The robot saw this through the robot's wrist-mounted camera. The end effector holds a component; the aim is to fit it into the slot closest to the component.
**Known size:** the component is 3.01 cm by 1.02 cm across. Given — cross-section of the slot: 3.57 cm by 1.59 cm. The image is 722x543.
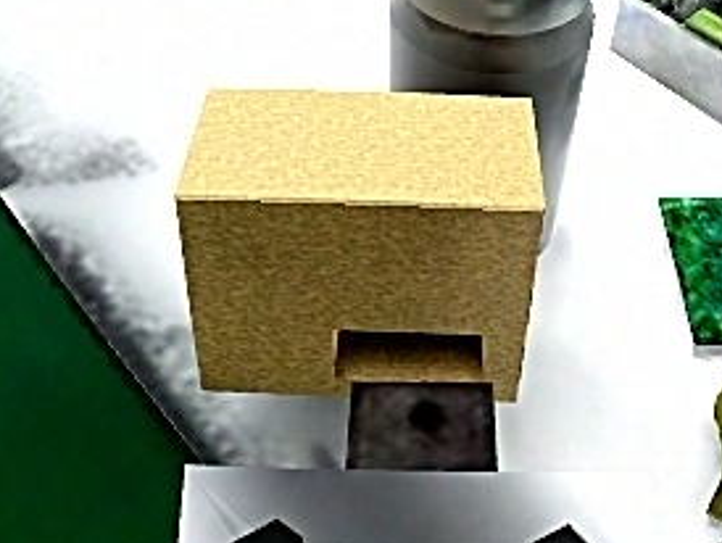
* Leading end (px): (422, 398)
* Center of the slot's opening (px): (409, 357)
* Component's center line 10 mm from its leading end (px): (421, 433)
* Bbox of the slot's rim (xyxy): [332, 329, 488, 383]
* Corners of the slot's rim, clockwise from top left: (332, 329), (488, 335), (483, 383), (334, 377)
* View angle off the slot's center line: 45 degrees
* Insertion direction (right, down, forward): [-0.01, -0.69, 0.73]
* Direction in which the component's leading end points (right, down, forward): [-0.02, -0.68, 0.73]
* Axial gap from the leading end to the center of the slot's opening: 20.7 mm
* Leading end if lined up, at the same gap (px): (408, 423)
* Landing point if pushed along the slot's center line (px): (423, 331)
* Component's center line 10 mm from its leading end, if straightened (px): (421, 433)
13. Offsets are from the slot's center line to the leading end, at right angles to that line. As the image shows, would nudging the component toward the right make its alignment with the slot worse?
Yes
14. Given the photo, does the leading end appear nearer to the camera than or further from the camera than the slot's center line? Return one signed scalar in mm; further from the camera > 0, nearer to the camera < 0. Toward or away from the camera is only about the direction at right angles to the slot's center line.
-8.3
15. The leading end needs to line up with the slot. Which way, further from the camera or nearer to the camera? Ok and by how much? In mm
8.3 mm further
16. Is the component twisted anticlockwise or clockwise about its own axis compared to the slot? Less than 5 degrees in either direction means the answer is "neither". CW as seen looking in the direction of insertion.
neither
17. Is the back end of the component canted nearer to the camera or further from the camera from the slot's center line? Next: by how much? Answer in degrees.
0 degrees
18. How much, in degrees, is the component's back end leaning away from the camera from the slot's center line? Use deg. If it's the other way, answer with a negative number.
0
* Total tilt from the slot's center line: 0 degrees
